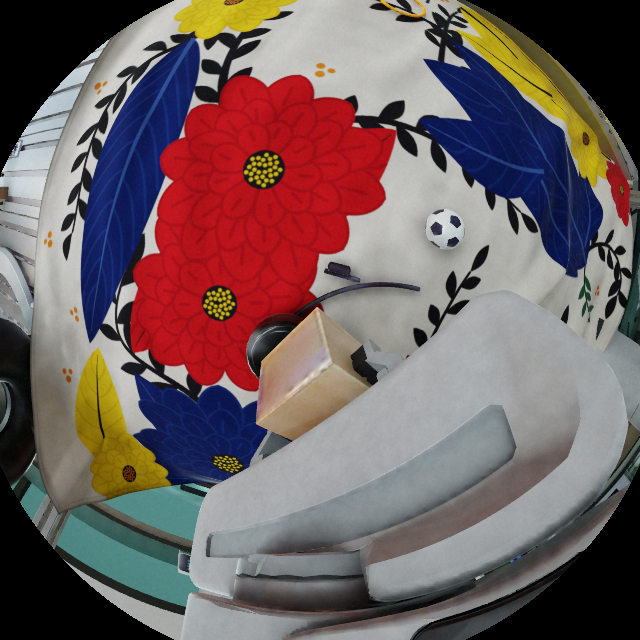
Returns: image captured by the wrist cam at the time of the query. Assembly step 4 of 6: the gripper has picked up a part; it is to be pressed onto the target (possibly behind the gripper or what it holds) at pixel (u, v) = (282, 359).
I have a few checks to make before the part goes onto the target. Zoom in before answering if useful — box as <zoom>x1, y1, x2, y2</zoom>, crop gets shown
<zoom>180, 200, 440, 460</zoom>
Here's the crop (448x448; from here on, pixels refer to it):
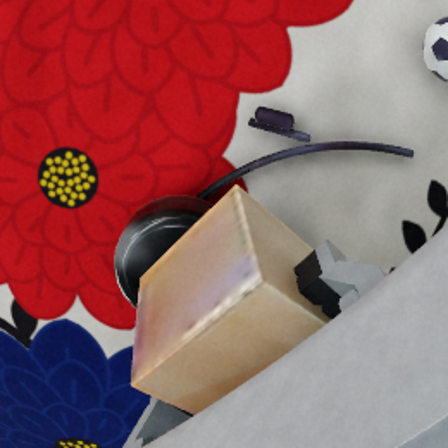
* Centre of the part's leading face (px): (236, 271)
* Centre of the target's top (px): (177, 274)
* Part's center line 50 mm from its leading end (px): (254, 360)
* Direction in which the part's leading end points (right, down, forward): [-0.13, -0.48, 0.87]
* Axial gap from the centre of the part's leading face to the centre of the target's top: 11.7 mm
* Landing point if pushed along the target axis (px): (234, 258)
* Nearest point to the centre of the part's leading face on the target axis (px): (176, 287)
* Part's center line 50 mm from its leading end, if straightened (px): (249, 346)

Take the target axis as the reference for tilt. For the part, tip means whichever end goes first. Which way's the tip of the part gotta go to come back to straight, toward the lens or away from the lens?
Away

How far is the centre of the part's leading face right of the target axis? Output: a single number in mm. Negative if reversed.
26.4

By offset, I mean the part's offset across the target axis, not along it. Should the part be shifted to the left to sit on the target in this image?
Yes

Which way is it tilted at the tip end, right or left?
left

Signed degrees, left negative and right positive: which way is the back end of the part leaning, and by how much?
+2°

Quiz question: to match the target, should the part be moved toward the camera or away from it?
Away from it

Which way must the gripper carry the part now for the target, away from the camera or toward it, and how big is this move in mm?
Away from the camera, 7.3 mm.
